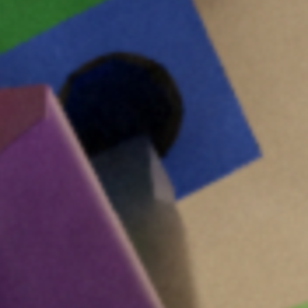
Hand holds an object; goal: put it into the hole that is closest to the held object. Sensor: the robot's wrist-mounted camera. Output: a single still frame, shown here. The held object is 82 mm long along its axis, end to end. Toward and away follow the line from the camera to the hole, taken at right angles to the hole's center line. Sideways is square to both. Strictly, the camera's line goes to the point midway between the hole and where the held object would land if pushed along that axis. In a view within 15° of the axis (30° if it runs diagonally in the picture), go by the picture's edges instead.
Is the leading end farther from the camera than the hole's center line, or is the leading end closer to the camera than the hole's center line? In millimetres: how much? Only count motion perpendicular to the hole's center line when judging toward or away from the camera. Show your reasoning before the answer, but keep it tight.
Leading end at (128, 166), hole at (118, 116)
Gap along the axis ≈ 2.5 mm
Pushed straight in, it lands at (124, 158)
Its miss has a component of 39.4 px farther from the camera
Scale that way ≈ 7.59 px/mm
Offset = 39.4 / 7.59 = 5.2 mm
So: farther, 5.2 mm
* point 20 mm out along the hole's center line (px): (156, 177)
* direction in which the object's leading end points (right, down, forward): [-0.07, -0.38, 0.92]
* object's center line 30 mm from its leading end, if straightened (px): (191, 273)
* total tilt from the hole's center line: 10°
